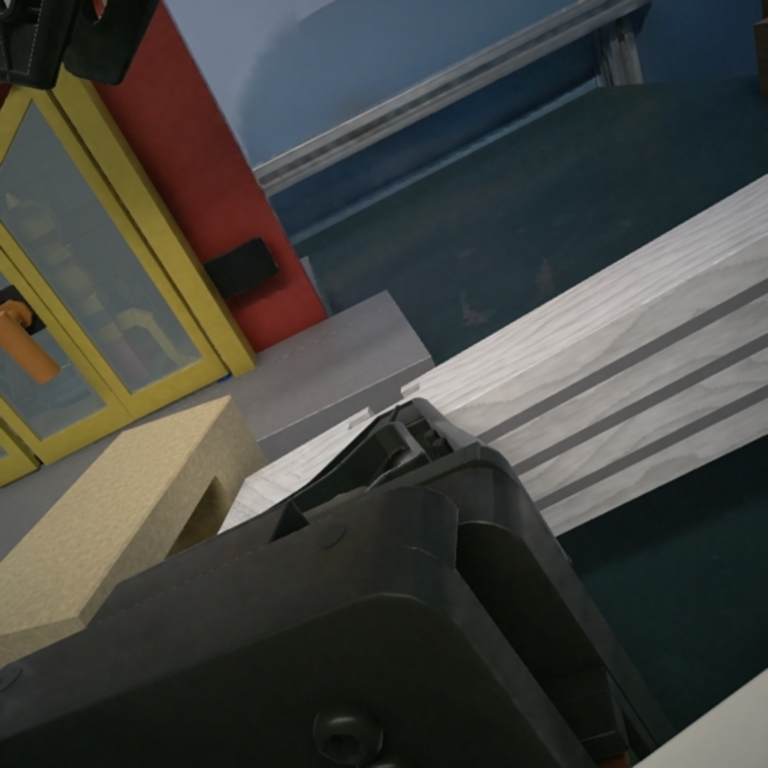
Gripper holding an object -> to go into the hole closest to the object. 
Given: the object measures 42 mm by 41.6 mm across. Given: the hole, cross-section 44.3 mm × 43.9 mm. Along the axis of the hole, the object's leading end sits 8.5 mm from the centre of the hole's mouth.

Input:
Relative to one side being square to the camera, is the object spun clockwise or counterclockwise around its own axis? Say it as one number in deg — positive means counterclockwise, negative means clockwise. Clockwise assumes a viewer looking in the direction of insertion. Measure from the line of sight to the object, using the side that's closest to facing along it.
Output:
27
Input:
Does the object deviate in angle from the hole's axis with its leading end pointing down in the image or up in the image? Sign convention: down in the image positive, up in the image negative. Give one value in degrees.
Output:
12
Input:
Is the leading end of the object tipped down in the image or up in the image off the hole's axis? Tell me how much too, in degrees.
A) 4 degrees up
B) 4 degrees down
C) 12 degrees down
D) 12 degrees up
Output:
C
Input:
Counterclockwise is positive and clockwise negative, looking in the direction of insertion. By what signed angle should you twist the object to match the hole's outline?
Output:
+4°
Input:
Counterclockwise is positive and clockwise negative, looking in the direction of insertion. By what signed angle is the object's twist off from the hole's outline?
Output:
-4°
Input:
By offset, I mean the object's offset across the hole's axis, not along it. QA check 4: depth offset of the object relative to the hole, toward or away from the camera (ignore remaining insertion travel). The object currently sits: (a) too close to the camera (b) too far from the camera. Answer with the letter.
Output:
b
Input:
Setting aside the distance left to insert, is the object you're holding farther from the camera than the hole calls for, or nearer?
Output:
Farther
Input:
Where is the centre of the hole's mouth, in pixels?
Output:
(226, 587)
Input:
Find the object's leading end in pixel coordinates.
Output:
(272, 571)
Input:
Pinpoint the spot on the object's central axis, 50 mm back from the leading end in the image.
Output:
(425, 490)
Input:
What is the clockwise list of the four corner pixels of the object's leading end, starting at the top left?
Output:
(245, 478), (325, 576), (303, 681), (201, 565)
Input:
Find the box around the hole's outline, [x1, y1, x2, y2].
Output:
[145, 474, 285, 716]
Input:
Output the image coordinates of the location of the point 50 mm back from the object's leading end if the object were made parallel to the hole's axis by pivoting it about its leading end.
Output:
(440, 530)
